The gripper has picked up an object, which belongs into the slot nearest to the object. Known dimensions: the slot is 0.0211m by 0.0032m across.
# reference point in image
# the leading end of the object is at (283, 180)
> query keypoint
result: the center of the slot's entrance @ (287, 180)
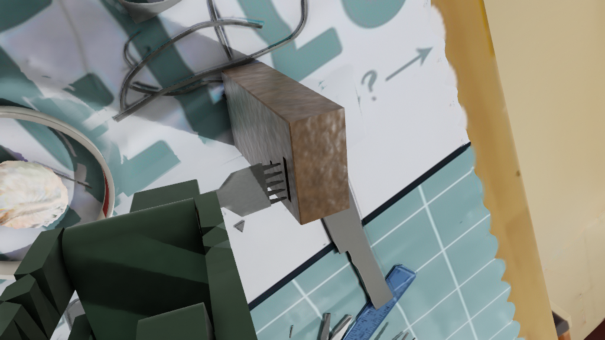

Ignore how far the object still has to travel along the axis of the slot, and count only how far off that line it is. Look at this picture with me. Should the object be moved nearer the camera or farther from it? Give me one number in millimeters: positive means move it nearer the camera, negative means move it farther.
+3.1 mm
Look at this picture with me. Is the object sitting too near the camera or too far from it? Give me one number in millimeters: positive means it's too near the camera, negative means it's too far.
-3.1 mm
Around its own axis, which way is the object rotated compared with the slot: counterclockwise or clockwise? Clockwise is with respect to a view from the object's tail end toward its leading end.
Counterclockwise
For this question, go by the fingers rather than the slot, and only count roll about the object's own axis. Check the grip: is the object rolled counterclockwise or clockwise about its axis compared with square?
Counterclockwise
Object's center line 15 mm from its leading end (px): (250, 190)
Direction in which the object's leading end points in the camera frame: [0.90, -0.27, 0.35]
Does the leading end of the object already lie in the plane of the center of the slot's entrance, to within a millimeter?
Yes
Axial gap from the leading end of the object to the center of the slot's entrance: 0.0005 m
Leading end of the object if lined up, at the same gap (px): (286, 180)
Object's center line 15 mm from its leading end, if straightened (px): (250, 190)
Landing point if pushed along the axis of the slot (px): (284, 180)
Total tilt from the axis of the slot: 1 degree
